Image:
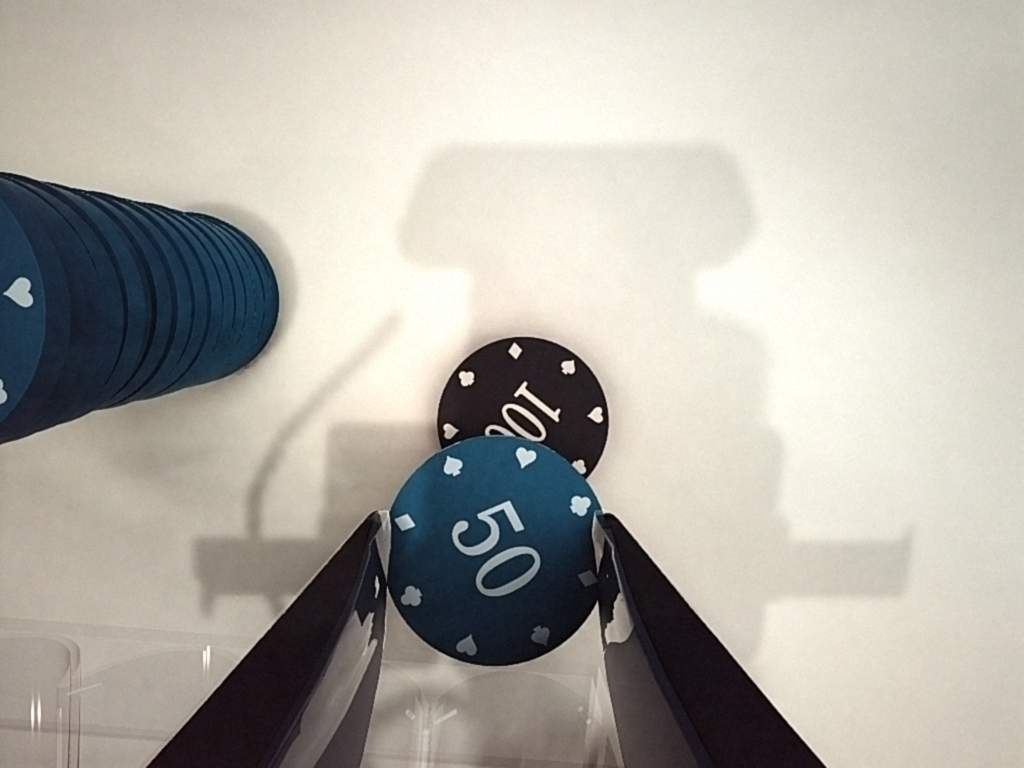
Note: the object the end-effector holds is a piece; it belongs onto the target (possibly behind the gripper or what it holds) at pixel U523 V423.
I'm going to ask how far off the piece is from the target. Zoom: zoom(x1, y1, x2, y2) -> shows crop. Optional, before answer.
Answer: zoom(200, 218, 750, 768)
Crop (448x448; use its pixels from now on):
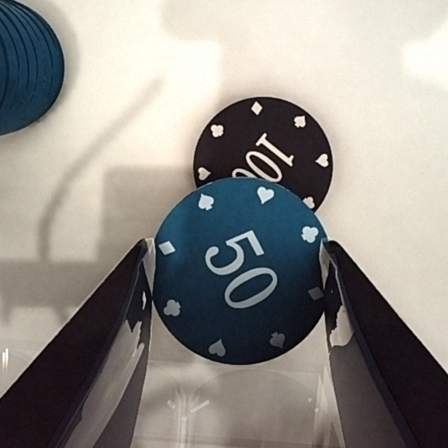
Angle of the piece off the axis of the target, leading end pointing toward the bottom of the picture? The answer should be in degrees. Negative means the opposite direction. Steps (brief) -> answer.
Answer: Leading end at (241, 265)
10 mm back along its center line: (241, 285)
If it were straight, that would be at (240, 290)
The difference has a component of 5.2 px toward the top of the picture
At about 5.18 px/mm, that's 5.2 / 5.18 = 1.0 mm
Its tail end leans asin(1.0 / 10) = 6° that way, so its leading end points toward the bottom of the picture
=> 6
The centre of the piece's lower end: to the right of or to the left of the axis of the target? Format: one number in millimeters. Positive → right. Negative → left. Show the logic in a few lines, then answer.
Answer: Leading end at (241, 265), target at (263, 167)
Gap along the axis ≈ 20.5 mm
Pushed straight on, it lands at (244, 231)
Its miss has a component of 19.0 px left
Scale that way ≈ 3.62 px/mm
Offset = 19.0 / 3.62 = 5.2 mm
=> -5.2
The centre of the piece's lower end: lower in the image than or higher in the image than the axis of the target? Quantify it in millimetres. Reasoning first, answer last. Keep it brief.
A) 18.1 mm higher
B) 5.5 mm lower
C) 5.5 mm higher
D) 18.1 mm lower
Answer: Leading end at (241, 265), target at (263, 167)
Gap along the axis ≈ 20.5 mm
Pushed straight on, it lands at (244, 231)
Its miss has a component of 64.6 px toward the bottom of the picture
Scale that way ≈ 3.56 px/mm
Offset = 64.6 / 3.56 = 18.1 mm
=> D
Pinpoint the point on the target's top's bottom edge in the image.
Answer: (263, 236)
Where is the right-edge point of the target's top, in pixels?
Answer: (333, 167)
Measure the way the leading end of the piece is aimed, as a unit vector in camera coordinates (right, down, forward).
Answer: [-0.03, 0.03, 1.00]
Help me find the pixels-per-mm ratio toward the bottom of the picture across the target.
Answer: 3.6
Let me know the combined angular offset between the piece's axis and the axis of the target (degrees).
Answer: 6°
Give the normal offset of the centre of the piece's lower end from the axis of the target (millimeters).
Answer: 18.9 mm
